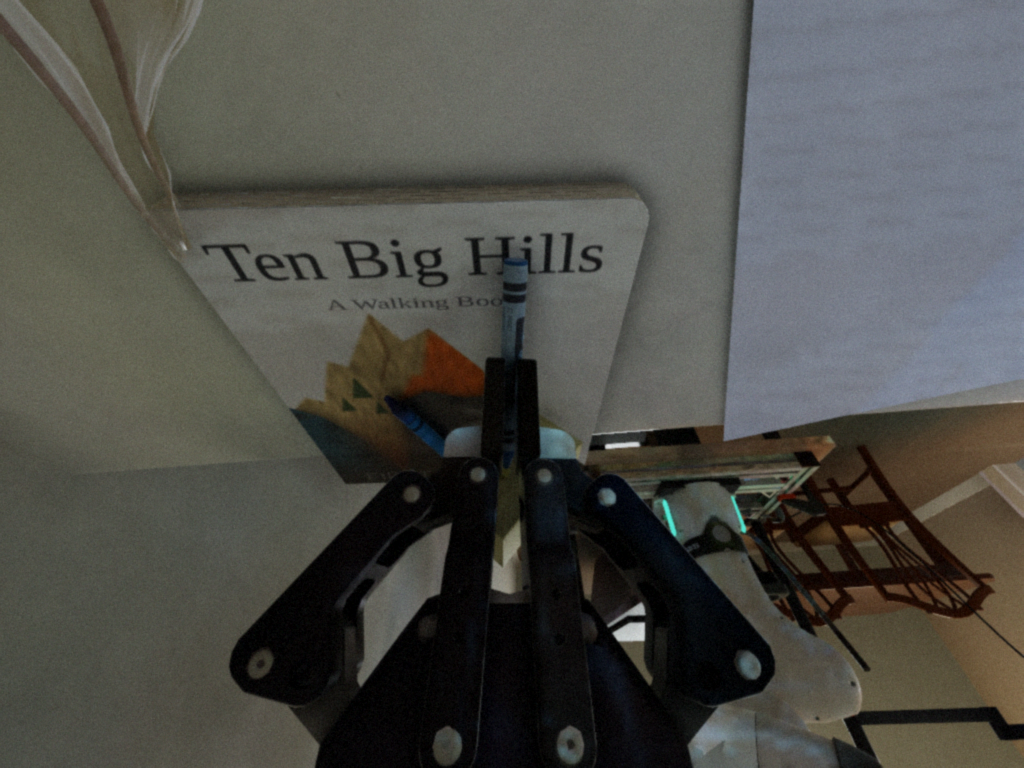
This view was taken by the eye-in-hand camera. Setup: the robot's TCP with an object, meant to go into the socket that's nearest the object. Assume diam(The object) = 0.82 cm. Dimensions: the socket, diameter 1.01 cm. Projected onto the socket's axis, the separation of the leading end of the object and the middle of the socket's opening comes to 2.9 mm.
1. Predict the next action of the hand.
Tilt the object's back end 19 degrees closer to the camera, pivoting on its leading end. Move the object 3.4 mm left. Then push it straight in.
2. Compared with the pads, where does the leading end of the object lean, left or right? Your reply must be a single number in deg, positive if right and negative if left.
0
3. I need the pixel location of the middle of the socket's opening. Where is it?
(498, 470)
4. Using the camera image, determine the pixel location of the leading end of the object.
(506, 467)
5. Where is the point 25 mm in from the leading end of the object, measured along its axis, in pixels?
(508, 422)
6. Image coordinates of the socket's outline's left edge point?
(487, 470)
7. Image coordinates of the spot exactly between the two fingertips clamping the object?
(510, 373)
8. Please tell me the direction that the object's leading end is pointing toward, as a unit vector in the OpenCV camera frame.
[-0.04, 0.87, 0.49]
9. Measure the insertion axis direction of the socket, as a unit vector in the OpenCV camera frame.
[-0.02, 0.67, 0.74]
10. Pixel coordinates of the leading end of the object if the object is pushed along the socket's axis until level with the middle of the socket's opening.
(506, 471)
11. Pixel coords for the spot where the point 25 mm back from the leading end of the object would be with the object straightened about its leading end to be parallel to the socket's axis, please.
(506, 436)
